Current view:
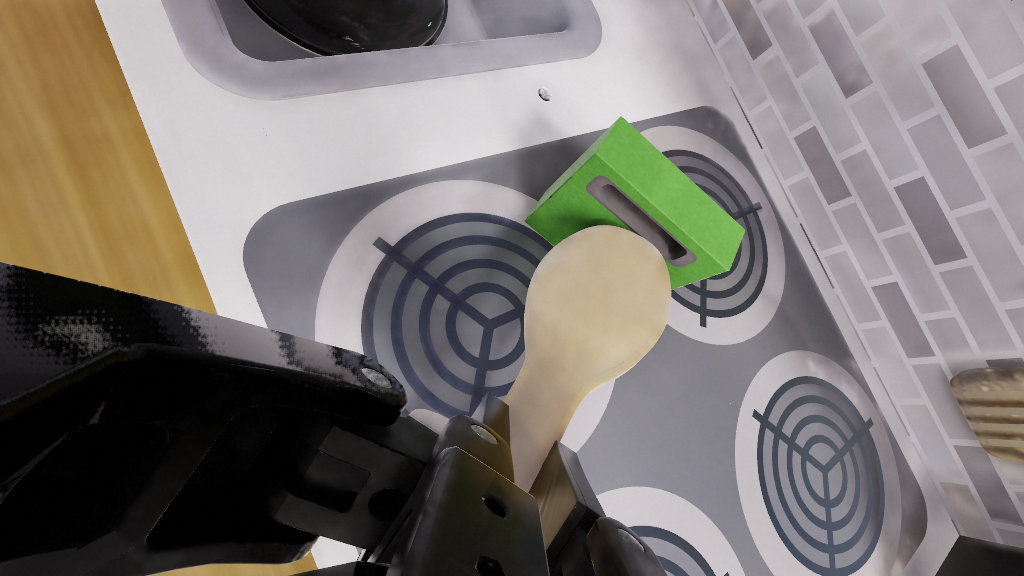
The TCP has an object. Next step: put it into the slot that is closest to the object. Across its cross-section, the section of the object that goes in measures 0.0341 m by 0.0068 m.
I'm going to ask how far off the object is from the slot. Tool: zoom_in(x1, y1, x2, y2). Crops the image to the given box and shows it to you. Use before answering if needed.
zoom_in(400, 80, 780, 460)
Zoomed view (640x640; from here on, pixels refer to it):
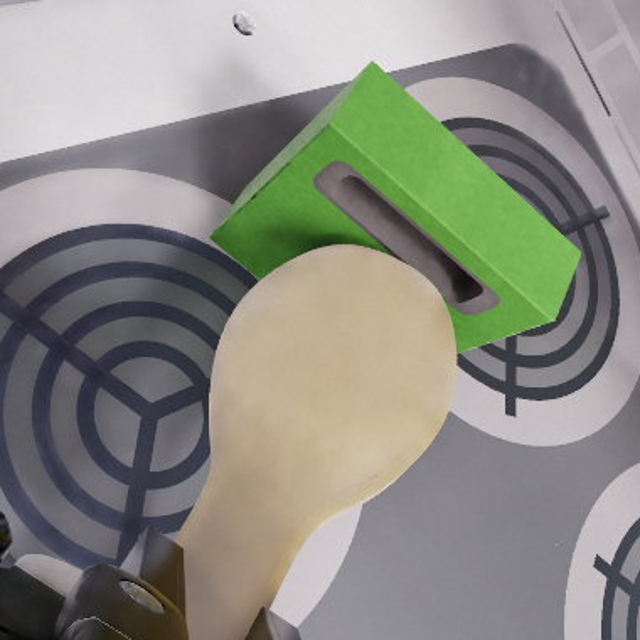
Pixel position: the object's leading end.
(392, 261)
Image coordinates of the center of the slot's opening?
(406, 241)
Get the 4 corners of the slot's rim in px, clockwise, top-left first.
(325, 192), (351, 171), (488, 292), (456, 305)
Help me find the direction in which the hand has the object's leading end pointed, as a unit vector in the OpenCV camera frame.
[0.51, -0.77, 0.40]
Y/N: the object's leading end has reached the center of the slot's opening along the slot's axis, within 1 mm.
yes
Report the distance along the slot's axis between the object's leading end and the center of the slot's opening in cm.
0.06 cm
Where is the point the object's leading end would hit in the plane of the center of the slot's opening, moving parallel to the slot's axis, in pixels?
(393, 259)
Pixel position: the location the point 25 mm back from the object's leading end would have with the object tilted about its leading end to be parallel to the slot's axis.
(341, 353)
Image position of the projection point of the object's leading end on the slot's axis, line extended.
(405, 243)
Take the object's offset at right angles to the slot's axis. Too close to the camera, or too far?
Too far.
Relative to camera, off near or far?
Far
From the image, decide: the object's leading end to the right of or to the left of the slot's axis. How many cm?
0.06 cm left
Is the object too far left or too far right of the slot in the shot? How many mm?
Left, 0.6 mm
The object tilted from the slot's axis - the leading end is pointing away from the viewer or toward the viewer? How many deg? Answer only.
1 degree toward
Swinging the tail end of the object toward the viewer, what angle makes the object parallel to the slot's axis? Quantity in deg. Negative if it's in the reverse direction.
1
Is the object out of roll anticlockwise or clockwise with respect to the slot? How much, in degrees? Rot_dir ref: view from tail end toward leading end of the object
23 degrees anticlockwise
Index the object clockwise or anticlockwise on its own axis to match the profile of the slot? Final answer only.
clockwise
